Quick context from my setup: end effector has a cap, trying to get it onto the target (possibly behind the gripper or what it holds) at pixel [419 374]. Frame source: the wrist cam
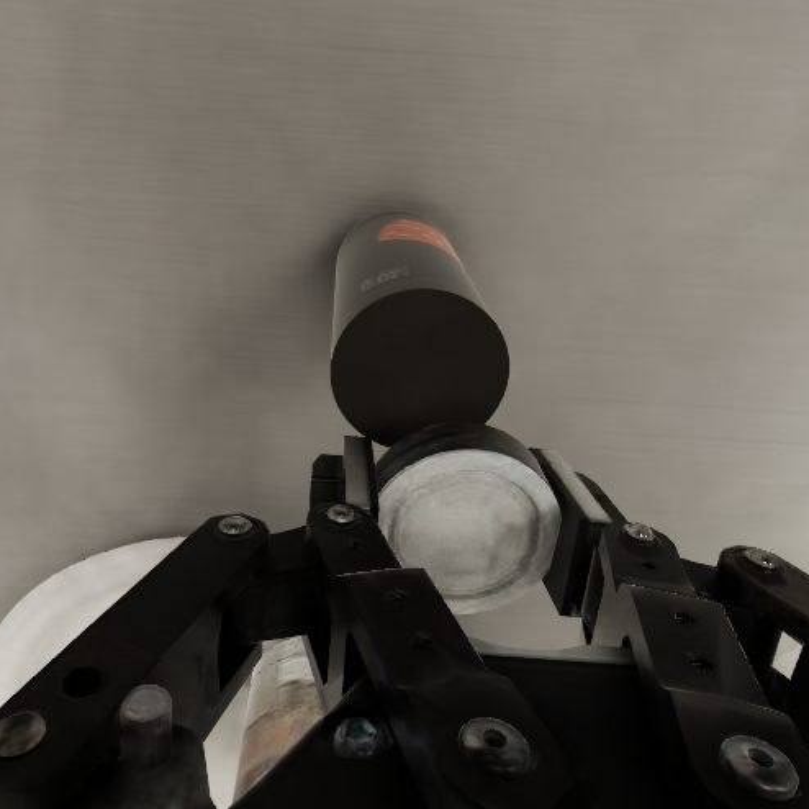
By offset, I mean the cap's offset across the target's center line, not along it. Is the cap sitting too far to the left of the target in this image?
No

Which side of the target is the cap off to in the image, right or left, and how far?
Right, 1.1 mm

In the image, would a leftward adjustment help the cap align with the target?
Yes

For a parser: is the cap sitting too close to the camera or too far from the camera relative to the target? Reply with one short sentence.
It is too far from the camera.

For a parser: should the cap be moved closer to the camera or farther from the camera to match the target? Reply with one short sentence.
It should be moved closer to the camera.

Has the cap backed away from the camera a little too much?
Yes
